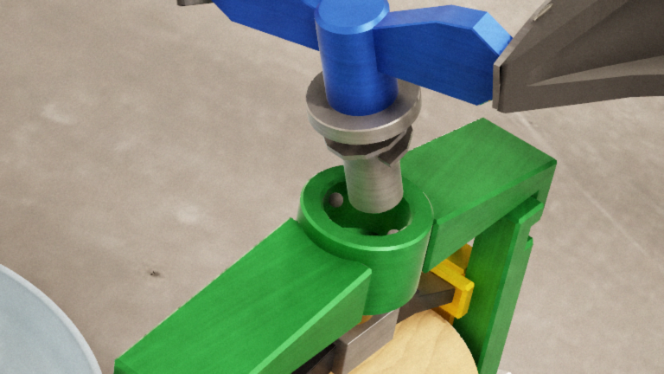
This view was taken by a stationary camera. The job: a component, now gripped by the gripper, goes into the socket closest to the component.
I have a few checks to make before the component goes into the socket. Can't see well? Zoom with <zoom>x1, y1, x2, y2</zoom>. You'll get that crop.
<zoom>230, 0, 530, 300</zoom>
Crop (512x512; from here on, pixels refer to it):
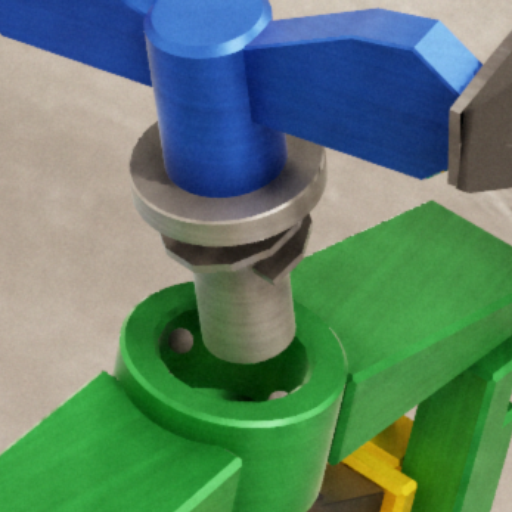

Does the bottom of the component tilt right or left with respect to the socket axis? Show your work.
Bottom at (249, 339)
50 mm back along its center line: (209, 27)
If it were straight, that would be at (317, 8)
The difference has a component of 102.1 px left
At about 8.57 px/mm, that's 102.1 / 8.57 = 11.9 mm
Its back end leans asin(11.9 / 50) = 14° that way, so its bottom points right
Final answer: right

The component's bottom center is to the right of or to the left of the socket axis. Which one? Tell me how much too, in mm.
right, 1.6 mm

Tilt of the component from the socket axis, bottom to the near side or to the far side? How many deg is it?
far side, 7 deg

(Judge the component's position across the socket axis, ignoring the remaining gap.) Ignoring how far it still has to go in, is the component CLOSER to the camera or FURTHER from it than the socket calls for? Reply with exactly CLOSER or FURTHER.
CLOSER

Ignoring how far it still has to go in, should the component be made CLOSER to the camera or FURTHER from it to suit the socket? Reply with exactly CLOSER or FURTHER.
FURTHER
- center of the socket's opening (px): (234, 349)
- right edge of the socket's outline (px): (311, 364)
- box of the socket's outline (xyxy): [159, 301, 310, 398]
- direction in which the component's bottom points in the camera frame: [0.11, 0.73, 0.68]
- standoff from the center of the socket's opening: 4.1 mm
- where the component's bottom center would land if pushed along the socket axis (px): (244, 364)
